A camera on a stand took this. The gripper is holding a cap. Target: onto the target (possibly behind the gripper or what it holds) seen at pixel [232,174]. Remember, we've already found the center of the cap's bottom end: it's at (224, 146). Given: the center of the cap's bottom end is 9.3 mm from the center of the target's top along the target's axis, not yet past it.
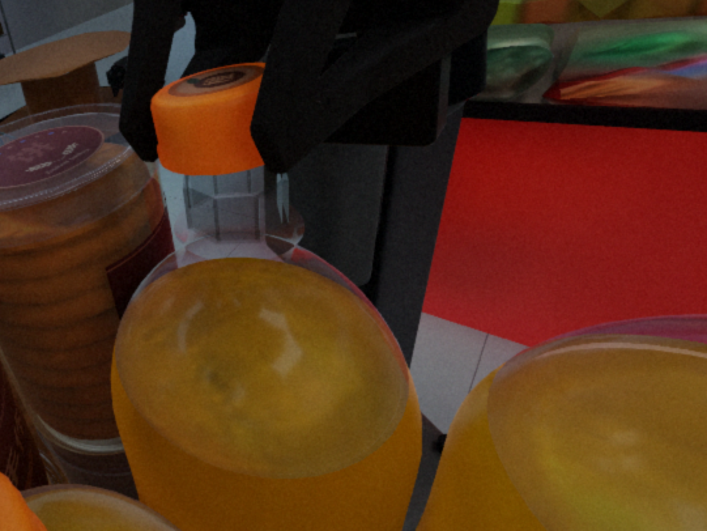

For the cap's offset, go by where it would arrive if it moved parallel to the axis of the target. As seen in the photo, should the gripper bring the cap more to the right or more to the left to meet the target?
It should bring it more to the right.

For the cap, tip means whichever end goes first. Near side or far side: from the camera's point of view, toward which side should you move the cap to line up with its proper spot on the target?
Far side

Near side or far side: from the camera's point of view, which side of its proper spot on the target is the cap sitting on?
Near side

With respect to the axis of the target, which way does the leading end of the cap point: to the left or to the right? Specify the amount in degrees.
4° right

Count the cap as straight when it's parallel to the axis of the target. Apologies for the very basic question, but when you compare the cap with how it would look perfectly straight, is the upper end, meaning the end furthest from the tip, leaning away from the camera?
Yes

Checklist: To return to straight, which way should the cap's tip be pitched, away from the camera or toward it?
The tip should be pitched 3° away from the camera.

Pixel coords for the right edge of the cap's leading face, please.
(297, 134)

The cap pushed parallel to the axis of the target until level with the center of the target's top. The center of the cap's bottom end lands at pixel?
(226, 179)

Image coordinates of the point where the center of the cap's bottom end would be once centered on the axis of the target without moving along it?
(230, 141)

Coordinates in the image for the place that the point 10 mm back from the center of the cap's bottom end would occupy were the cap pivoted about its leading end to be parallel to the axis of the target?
(221, 107)
